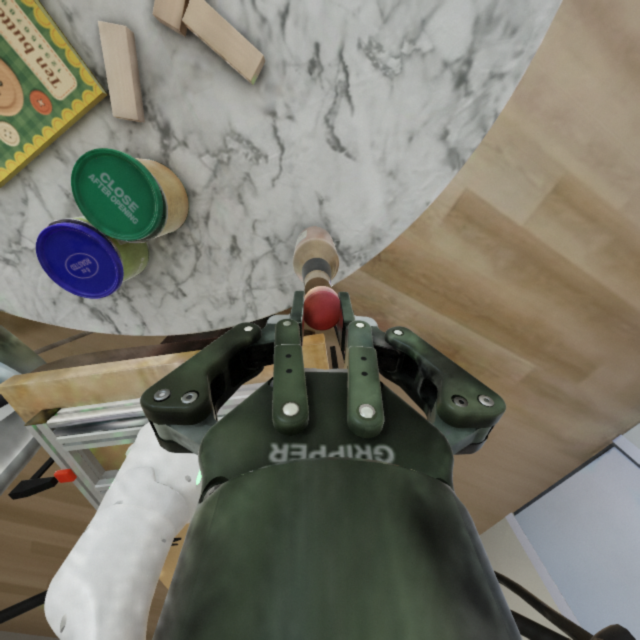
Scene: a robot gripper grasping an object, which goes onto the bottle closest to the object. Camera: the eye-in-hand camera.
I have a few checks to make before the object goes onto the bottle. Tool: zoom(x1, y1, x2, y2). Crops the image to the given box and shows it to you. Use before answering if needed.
zoom(260, 240, 360, 340)
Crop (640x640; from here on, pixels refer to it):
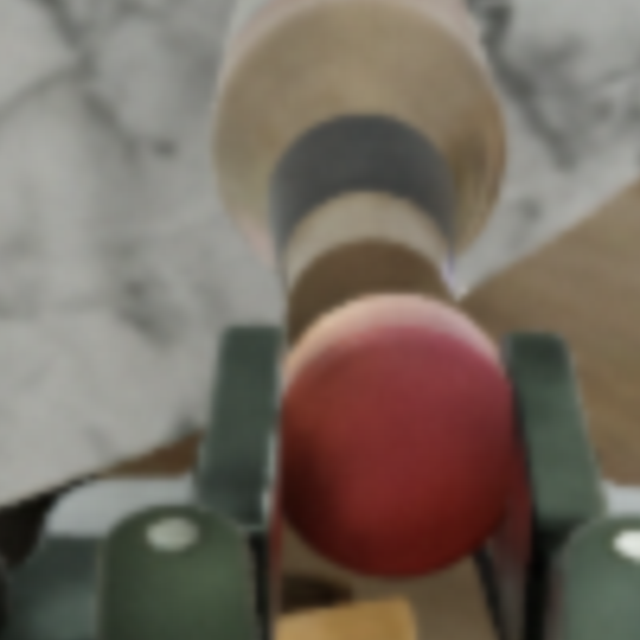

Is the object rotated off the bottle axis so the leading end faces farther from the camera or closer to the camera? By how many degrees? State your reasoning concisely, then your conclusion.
If it were straight, the object would be seen about 23° from end-on
It's seen about 14° from end-on
Its rear end leans 23 - 14 = 9° closer to the camera, so its leading end points farther from the camera
Answer: farther, 9 degrees

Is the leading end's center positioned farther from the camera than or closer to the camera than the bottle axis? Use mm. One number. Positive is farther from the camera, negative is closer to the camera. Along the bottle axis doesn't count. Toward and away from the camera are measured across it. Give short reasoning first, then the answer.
Leading end at (392, 412), bottle at (370, 321)
Gap along the axis ≈ 34.4 mm
Pushed straight on, it lands at (382, 300)
Its miss has a component of 19.2 px closer to the camera
Scale that way ≈ 7.7 px/mm
Offset = 19.2 / 7.7 = 2.5 mm
Answer: -2.5

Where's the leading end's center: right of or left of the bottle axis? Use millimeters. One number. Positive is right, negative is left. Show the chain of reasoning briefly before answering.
Leading end at (392, 412), bottle at (370, 321)
Gap along the axis ≈ 34.4 mm
Pushed straight on, it lands at (382, 300)
Its miss has a component of 13.6 px right
Scale that way ≈ 8.15 px/mm
Offset = 13.6 / 8.15 = 1.7 mm
Answer: 1.7

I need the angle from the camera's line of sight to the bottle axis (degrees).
20 degrees

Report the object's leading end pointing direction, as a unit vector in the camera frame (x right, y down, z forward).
[-0.04, -0.30, 0.95]

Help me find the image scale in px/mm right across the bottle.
8.1

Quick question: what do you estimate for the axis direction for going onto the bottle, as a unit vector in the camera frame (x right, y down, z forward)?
[-0.03, -0.45, 0.89]

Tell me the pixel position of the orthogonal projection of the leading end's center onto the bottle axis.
(378, 435)

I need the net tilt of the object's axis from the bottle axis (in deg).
9 degrees
